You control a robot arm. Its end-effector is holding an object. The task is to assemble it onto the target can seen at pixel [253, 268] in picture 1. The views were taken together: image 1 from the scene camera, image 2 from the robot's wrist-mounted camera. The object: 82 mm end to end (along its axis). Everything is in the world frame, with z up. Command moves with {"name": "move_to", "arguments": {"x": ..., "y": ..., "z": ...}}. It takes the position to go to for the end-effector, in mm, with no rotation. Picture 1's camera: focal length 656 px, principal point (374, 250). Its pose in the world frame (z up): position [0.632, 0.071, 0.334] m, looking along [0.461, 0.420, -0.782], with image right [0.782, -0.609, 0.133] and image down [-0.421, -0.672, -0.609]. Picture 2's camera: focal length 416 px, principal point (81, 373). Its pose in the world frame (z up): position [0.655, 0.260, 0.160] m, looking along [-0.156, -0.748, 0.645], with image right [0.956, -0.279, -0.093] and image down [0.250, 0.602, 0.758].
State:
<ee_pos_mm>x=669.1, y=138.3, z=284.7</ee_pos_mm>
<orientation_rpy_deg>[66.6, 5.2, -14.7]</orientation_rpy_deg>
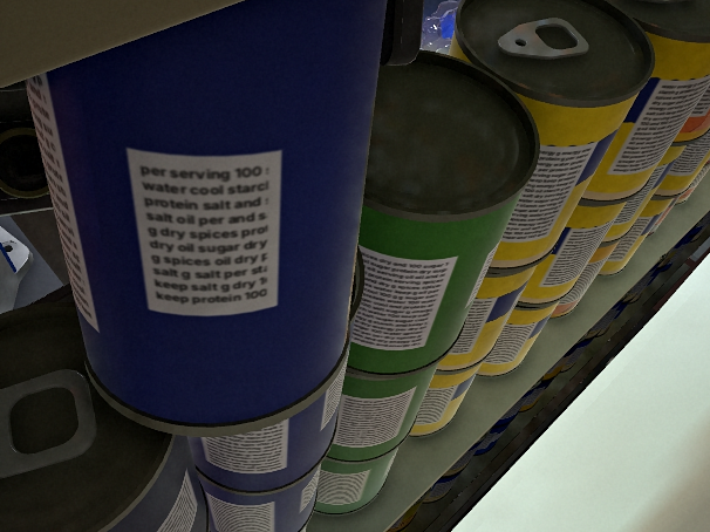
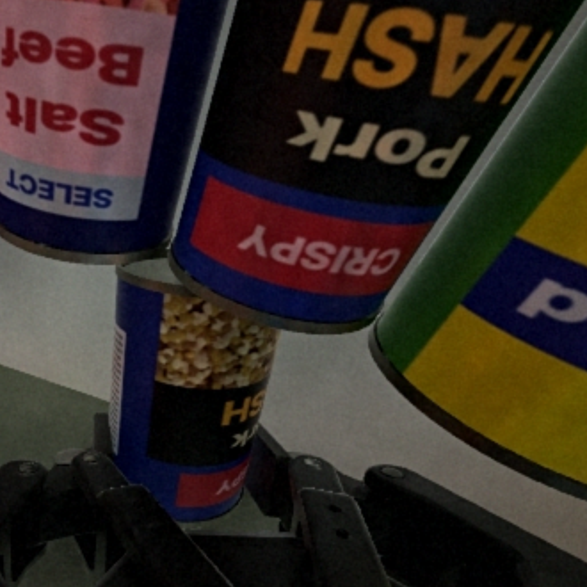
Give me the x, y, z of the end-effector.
x=669.1, y=138.3, z=284.7
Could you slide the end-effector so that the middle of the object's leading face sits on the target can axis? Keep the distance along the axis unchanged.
{"name": "move_to", "arguments": {"x": 685.1, "y": 152.3, "z": 284.7}}
